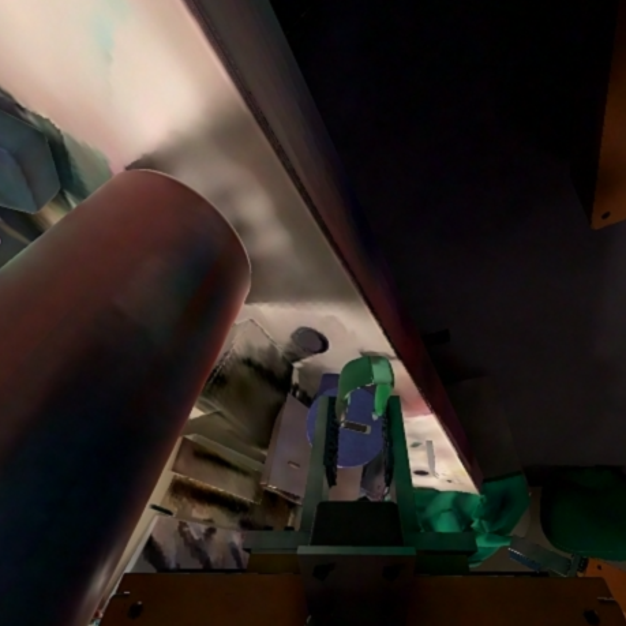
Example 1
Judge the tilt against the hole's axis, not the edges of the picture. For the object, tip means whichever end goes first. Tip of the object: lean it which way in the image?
Left

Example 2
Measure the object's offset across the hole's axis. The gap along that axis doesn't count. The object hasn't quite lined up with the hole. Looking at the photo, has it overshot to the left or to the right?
It has overshot to the right.

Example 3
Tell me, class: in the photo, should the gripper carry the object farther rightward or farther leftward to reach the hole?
It should carry it farther leftward.

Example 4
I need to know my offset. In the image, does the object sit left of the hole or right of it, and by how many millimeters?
Right of it, 4 mm

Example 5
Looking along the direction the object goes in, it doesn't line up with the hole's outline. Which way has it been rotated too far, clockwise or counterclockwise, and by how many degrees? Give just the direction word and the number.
counterclockwise 21

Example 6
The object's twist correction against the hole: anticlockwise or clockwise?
The twist correction is clockwise.

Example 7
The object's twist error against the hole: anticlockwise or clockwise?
The twist error is anticlockwise.
